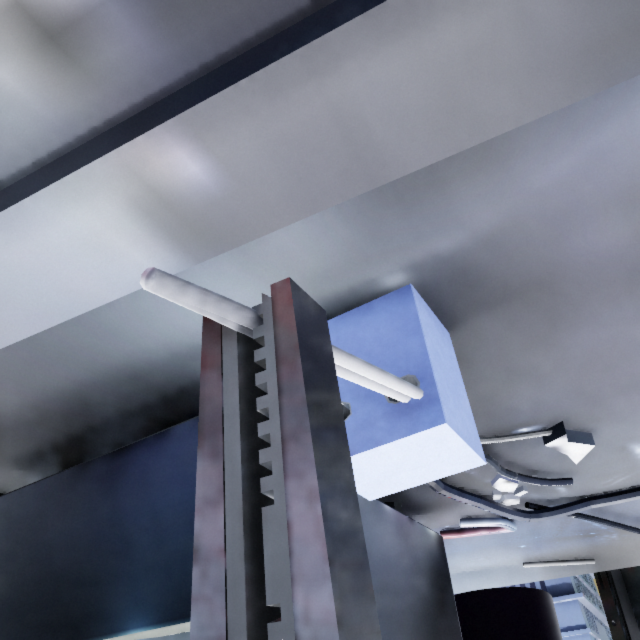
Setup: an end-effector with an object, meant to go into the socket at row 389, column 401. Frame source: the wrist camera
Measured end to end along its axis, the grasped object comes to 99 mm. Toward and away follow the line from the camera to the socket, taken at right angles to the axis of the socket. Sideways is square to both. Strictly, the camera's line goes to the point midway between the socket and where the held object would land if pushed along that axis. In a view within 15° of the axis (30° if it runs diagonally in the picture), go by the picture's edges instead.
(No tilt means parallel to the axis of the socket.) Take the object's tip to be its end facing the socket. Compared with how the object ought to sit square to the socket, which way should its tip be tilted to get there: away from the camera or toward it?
Toward it
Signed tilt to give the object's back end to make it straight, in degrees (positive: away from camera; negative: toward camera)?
+13°
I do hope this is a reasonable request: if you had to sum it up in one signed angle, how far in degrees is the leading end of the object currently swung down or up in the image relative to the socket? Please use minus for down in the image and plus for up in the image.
+8°
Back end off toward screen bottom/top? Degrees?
Toward screen bottom, 8°
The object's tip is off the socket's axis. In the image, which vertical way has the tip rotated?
Up
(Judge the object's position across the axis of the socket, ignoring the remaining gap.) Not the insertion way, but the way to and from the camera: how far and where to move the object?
9 mm farther from the camera
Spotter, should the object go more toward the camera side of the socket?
No
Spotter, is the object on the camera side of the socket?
Yes
